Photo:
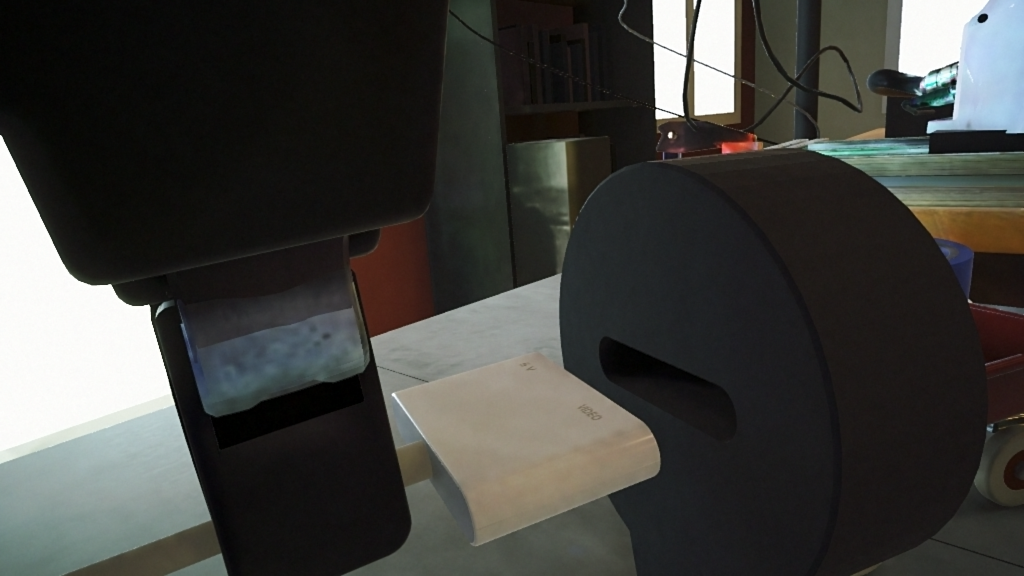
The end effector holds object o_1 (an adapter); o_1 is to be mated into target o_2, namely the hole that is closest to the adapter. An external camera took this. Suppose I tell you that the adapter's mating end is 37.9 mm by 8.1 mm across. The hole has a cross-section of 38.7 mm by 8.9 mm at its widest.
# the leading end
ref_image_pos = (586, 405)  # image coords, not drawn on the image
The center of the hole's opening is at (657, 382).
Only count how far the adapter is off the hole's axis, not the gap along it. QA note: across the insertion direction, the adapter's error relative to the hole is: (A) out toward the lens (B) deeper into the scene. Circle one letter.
A
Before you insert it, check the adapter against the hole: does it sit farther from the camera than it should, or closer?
Closer
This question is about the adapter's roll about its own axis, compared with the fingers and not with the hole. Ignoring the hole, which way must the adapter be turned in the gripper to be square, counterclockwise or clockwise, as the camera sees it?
It must be turned counterclockwise in the gripper.
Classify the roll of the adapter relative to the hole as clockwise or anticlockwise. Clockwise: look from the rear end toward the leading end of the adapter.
Clockwise
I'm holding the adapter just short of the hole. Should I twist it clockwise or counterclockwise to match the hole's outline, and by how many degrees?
Counterclockwise, 3 degrees.
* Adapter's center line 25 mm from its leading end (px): (432, 456)
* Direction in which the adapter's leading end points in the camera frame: [0.90, -0.22, 0.36]
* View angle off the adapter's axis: 65°
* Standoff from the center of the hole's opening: 15.9 mm
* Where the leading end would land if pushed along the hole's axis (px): (672, 383)
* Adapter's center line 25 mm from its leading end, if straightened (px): (430, 445)
